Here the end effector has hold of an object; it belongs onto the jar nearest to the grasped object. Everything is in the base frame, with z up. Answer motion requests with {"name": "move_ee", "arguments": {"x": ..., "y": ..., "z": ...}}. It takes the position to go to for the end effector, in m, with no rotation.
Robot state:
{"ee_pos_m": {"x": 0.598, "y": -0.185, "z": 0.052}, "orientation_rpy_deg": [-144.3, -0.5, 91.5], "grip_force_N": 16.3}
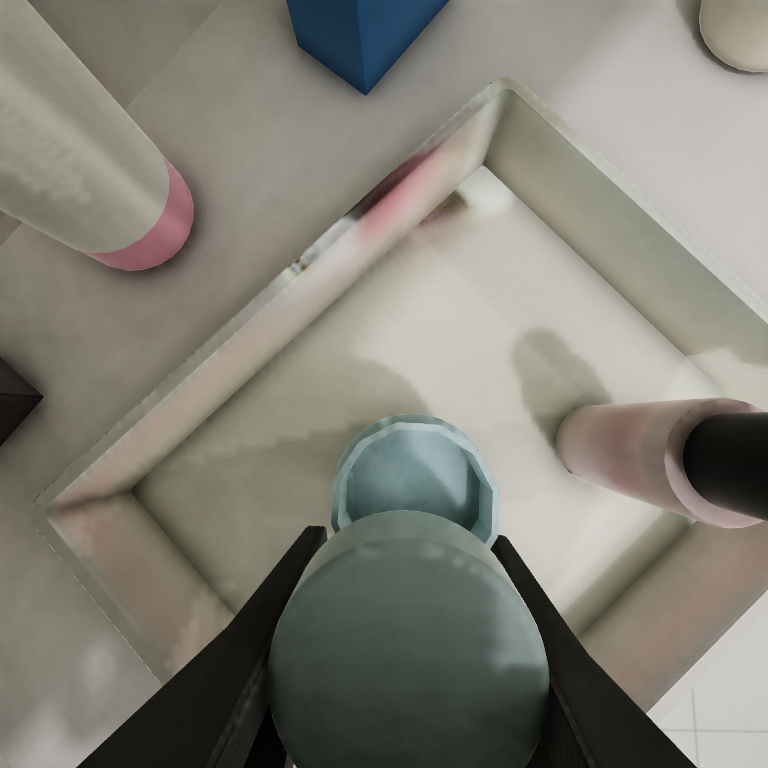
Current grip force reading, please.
16.3 N
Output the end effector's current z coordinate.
0.052 m
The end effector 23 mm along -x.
{"name": "move_ee", "arguments": {"x": 0.575, "y": -0.185, "z": 0.052}}
